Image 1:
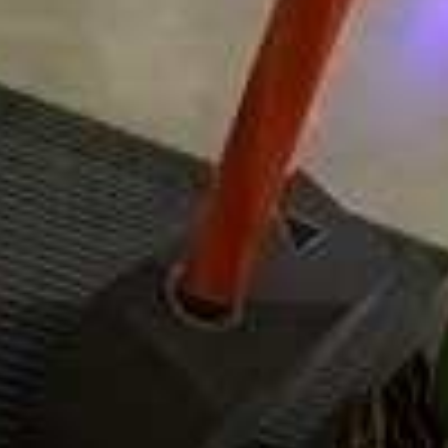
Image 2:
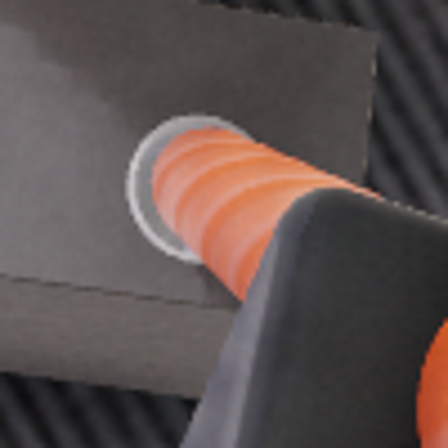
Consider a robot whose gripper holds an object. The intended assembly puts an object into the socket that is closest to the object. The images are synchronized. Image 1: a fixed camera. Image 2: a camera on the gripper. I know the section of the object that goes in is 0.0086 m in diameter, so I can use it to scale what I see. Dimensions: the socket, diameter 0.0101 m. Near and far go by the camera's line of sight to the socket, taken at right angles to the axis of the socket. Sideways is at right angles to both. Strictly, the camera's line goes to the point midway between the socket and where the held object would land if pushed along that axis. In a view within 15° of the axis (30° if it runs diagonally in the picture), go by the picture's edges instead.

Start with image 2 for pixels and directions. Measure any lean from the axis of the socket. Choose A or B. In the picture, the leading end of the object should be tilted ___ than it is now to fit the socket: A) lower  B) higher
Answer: A
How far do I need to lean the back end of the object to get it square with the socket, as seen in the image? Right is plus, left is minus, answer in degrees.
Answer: 9.4°
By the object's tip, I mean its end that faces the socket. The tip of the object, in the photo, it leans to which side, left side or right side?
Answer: right
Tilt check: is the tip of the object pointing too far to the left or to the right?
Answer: right
